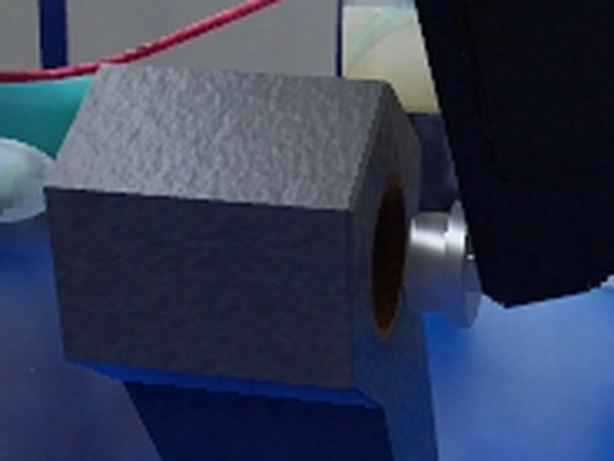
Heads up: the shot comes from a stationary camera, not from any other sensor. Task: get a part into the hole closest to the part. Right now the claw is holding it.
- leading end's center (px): (414, 262)
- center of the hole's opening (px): (389, 257)
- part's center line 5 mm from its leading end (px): (462, 265)
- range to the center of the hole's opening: 13.6 cm
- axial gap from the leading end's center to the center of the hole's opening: 3 mm
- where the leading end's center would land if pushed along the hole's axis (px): (385, 260)
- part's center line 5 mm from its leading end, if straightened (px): (462, 266)
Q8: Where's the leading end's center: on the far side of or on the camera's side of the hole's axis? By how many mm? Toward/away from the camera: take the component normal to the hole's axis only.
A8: camera's side, 2 mm
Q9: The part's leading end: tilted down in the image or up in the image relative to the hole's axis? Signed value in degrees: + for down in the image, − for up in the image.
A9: 2
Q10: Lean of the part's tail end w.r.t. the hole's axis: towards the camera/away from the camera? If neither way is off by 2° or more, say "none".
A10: none
